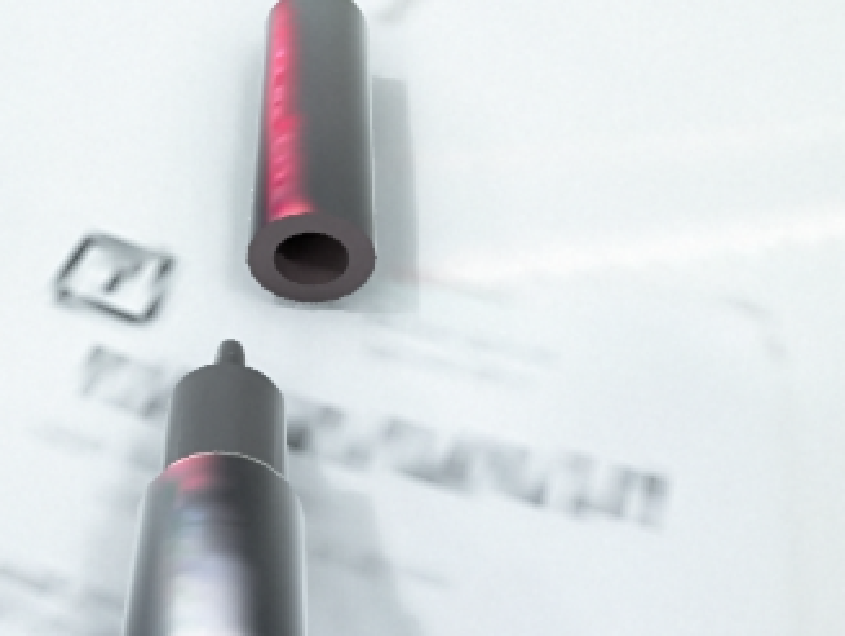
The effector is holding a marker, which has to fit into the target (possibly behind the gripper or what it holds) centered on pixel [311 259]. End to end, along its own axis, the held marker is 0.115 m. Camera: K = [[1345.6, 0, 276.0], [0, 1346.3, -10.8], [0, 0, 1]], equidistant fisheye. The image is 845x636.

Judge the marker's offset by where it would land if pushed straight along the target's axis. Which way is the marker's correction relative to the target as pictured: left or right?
Right
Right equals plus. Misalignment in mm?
-8.5 mm
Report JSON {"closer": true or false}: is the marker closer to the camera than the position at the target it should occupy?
{"closer": true}
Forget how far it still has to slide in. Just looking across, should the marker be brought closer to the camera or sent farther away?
farther away
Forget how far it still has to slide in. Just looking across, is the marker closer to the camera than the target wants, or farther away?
closer
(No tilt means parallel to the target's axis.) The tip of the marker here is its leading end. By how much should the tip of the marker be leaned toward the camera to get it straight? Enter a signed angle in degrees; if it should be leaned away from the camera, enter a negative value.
19°
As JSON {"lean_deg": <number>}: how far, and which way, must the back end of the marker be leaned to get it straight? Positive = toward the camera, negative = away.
{"lean_deg": -19}
